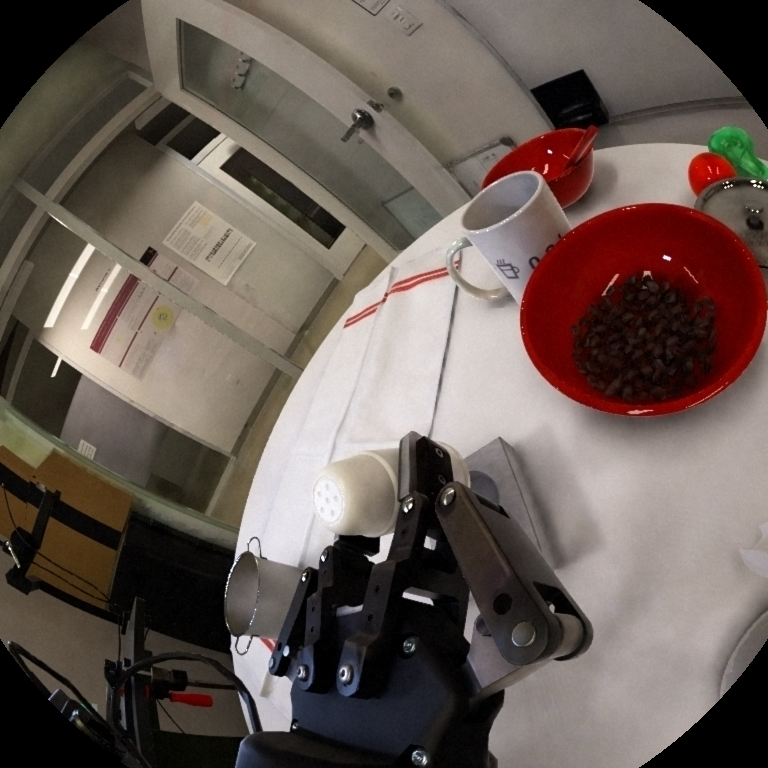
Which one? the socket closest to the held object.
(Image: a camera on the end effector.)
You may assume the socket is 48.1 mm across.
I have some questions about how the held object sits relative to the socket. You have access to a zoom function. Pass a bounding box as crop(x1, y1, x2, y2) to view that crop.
crop(250, 300, 550, 600)
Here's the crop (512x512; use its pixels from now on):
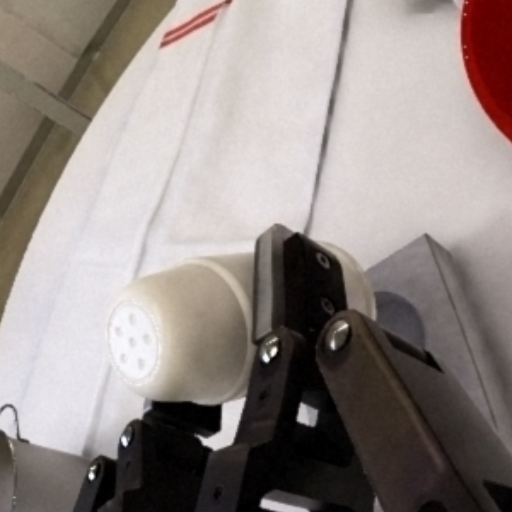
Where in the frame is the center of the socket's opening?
(369, 350)
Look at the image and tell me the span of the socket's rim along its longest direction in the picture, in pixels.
125
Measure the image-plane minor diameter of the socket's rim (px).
100
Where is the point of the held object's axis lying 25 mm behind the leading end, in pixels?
(266, 319)
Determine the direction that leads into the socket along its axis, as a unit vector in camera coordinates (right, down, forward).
[0.71, 0.48, 0.52]
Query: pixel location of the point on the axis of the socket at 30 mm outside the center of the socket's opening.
(323, 331)
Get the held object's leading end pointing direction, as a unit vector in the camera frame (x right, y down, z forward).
[0.67, 0.13, 0.73]
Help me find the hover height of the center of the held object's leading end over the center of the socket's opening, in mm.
43.1
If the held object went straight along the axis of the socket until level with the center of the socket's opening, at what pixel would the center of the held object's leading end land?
(382, 340)
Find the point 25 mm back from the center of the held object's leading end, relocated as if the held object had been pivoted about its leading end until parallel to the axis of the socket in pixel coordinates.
(261, 285)
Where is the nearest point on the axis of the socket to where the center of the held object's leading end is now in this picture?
(299, 321)
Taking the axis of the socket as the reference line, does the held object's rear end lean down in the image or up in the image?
Down
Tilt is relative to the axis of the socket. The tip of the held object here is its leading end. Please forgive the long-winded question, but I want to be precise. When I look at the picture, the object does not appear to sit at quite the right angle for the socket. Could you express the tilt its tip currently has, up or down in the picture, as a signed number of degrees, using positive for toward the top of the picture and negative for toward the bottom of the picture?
+20°
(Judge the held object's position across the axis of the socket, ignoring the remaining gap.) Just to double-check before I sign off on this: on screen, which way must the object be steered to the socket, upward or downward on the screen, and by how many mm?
Downward, 5.2 mm
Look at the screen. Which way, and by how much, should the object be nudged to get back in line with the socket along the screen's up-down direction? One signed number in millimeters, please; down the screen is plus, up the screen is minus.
+5.2 mm
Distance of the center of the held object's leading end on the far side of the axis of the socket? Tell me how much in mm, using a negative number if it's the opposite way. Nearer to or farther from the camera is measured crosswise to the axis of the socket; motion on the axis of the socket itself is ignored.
-3.7
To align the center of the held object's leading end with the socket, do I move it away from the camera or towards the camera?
Away
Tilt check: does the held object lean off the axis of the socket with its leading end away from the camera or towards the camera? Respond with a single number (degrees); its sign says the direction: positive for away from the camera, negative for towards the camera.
+14
